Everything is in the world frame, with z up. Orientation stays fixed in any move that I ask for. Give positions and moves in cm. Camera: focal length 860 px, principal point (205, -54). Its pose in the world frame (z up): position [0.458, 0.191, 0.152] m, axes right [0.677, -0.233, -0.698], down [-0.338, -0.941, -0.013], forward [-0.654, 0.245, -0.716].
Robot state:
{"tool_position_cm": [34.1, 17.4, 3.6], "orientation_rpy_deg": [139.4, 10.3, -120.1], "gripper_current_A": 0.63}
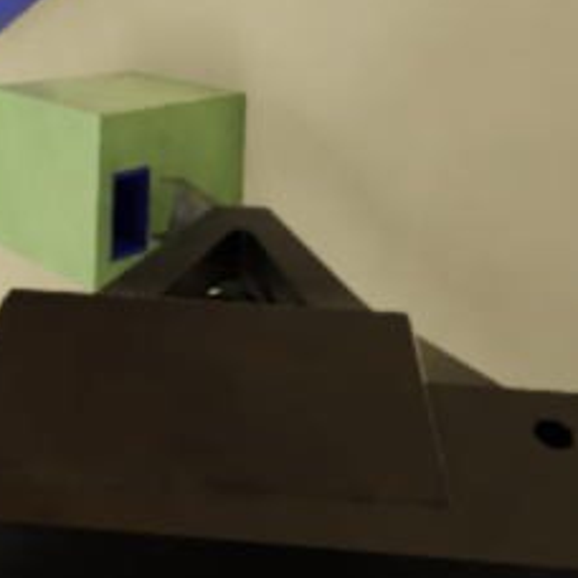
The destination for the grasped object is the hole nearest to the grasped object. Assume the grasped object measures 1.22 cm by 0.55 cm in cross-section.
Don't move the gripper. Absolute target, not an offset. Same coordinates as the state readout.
[34.1, 17.4, 3.6]
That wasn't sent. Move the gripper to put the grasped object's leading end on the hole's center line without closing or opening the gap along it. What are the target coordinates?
[34.0, 17.1, 3.8]
